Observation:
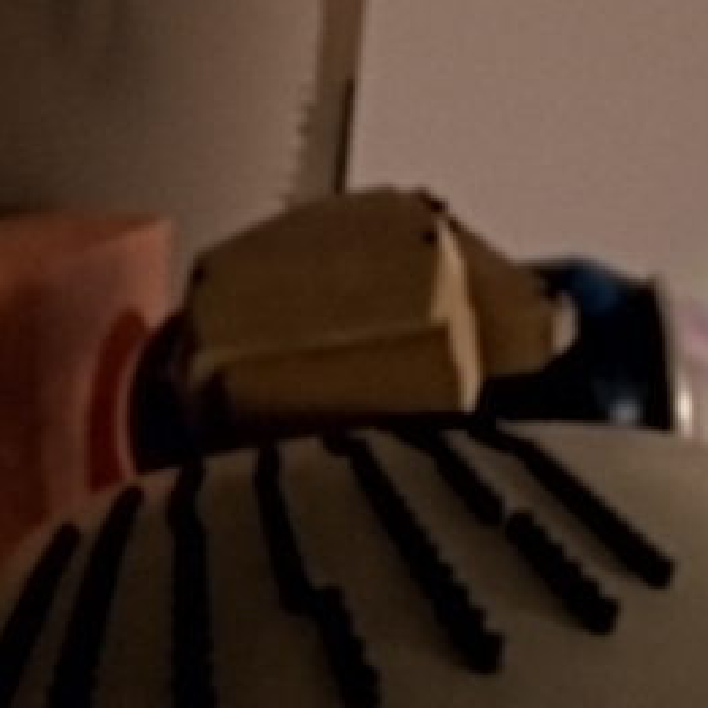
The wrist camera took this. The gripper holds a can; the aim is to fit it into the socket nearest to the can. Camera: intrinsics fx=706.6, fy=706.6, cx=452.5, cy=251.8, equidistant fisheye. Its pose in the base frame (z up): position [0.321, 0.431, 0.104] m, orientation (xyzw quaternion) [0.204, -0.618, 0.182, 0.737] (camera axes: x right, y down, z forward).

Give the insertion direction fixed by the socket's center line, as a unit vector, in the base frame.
[0.00, 0.00, -1.00]

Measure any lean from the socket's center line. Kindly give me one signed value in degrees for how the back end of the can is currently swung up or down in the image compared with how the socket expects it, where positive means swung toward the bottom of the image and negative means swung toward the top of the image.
-5°

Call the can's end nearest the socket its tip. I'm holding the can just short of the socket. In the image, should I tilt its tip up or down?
Up

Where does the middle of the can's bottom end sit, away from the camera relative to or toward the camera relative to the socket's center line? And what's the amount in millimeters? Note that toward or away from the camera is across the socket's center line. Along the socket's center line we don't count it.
Hard to tell from this view: probably between 17.0 mm toward and 5.0 mm toward. A closer look or another angle would help.

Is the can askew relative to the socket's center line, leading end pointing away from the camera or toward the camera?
Away

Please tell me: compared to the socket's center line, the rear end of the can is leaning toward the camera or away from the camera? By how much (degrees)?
Toward, 24 degrees

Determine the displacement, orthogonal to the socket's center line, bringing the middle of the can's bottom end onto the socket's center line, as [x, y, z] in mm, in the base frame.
[-12.2, -1.3, 0.0]

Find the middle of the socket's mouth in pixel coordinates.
(126, 427)

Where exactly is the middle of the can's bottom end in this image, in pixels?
(181, 425)

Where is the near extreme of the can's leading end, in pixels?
(113, 422)

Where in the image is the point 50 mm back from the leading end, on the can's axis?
(356, 422)

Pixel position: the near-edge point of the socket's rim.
(86, 423)

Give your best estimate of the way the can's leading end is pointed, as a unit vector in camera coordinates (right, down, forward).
[-0.97, 0.12, 0.23]

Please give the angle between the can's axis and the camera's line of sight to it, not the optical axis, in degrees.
54 degrees

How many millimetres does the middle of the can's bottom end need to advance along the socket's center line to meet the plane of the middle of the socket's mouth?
18.6 mm

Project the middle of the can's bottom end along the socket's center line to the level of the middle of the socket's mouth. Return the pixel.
(114, 418)

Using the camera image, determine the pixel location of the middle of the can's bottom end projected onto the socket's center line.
(189, 434)
